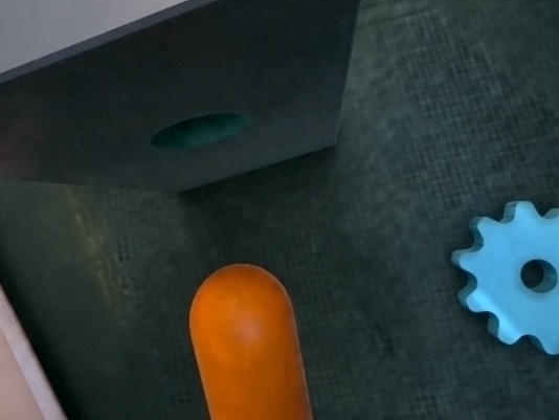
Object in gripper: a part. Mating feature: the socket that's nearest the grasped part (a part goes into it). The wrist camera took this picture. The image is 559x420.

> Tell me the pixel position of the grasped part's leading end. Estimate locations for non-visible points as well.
(231, 269)

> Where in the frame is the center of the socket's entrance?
(199, 132)

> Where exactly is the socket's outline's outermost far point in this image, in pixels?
(202, 144)

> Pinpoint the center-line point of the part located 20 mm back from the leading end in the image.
(252, 367)

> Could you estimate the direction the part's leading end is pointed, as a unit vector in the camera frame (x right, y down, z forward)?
[-0.18, -0.96, -0.20]

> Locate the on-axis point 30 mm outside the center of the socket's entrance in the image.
(233, 262)

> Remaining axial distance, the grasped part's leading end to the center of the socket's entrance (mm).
29.8 mm

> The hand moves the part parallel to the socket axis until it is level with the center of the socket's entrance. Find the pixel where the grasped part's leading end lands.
(190, 111)

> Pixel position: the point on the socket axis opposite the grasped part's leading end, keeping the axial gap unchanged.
(233, 261)

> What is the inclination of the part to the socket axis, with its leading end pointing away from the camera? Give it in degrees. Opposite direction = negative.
-20

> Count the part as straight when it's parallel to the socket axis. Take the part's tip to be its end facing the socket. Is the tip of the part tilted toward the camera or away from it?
toward

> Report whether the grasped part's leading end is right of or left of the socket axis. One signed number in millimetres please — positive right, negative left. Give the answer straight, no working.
-0.7

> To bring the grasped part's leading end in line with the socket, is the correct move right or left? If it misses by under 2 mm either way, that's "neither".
neither

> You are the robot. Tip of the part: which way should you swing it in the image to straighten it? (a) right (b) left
b

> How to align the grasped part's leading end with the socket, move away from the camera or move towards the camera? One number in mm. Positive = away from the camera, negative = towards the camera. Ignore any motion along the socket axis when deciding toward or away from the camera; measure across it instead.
15.5

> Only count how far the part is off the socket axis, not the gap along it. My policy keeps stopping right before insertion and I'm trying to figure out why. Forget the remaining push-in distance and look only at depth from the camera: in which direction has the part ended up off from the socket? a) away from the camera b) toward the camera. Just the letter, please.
b

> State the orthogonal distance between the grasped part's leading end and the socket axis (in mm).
15.5
